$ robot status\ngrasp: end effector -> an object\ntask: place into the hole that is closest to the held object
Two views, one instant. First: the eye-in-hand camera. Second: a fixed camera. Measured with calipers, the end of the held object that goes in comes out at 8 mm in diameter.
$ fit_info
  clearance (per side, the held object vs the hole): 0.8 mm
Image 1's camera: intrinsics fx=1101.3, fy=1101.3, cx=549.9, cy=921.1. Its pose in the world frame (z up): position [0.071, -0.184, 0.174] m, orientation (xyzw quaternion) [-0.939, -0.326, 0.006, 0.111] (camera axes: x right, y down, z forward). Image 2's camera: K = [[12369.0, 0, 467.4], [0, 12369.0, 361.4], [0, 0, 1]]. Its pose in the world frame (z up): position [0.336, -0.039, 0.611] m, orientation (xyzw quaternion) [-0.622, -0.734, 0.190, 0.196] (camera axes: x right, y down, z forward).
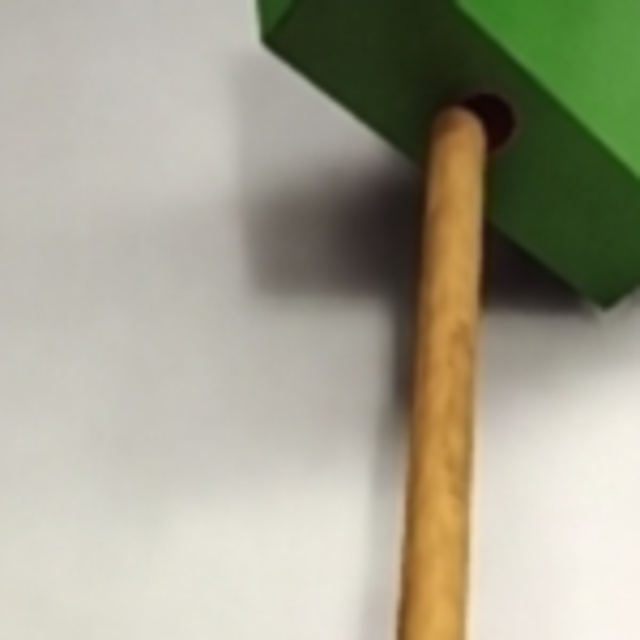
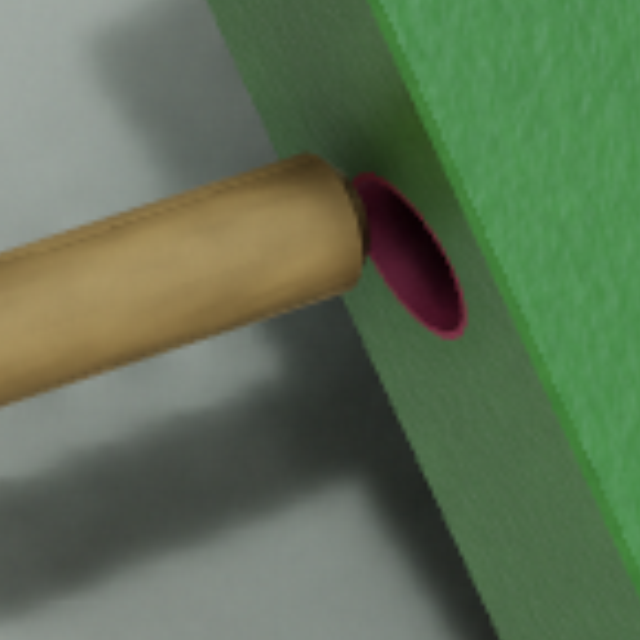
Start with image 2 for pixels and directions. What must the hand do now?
Tilt the object's back end 12.0° down in the image and 5.1° away from the camera, pivoting on its leading end. Shift the object 3.7 mm down in the image and 1.2 mm towards the camera. Then guide it straight in.
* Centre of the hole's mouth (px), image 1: (482, 124)
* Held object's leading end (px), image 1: (457, 131)
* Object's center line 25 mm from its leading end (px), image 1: (451, 250)
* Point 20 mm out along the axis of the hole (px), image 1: (500, 238)
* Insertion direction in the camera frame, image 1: [-0.14, -0.97, 0.20]
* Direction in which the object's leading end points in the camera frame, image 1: [0.00, -0.93, 0.37]
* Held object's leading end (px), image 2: (344, 215)
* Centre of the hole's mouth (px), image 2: (408, 256)
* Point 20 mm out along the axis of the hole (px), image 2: (114, 439)
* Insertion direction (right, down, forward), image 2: [0.79, -0.50, 0.35]
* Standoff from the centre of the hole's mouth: 1.5 mm
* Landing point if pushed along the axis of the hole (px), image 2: (366, 202)
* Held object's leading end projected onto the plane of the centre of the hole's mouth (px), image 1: (456, 122)
